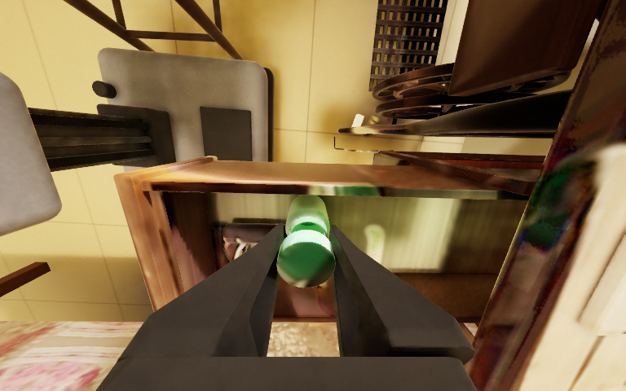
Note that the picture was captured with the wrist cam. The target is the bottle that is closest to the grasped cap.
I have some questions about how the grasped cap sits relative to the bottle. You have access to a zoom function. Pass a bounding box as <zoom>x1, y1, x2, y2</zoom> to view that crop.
<zoom>250, 200, 350, 300</zoom>
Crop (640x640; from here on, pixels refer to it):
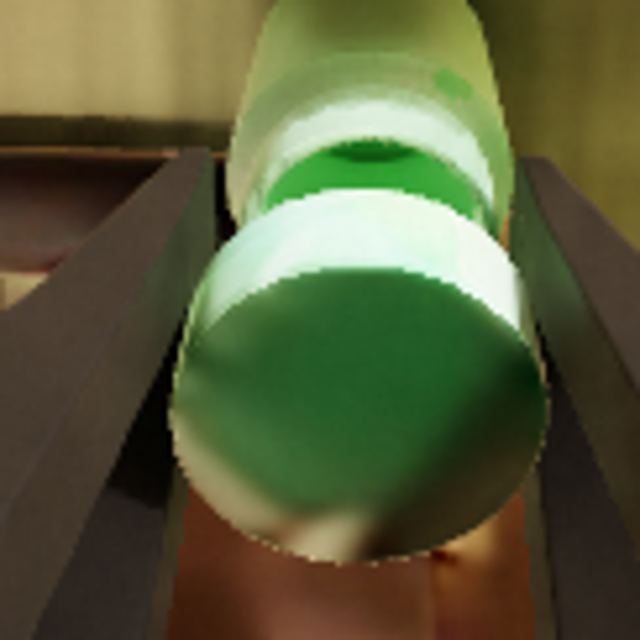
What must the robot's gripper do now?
Tilt the grasped cap's back end 3.3 deg towards the camera, pivoting on its leading end. Move the grasped cap 0.06 cm right and 0.20 cm towards the camera. Then push it straight on.
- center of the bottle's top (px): (369, 249)
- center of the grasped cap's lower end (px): (361, 333)
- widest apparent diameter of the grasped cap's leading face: 341 px
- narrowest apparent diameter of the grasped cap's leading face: 279 px
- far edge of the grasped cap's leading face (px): (358, 467)
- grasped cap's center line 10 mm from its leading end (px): (360, 416)
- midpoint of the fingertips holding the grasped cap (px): (364, 200)
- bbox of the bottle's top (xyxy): [236, 129, 500, 362]
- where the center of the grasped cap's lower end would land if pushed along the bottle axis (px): (362, 268)
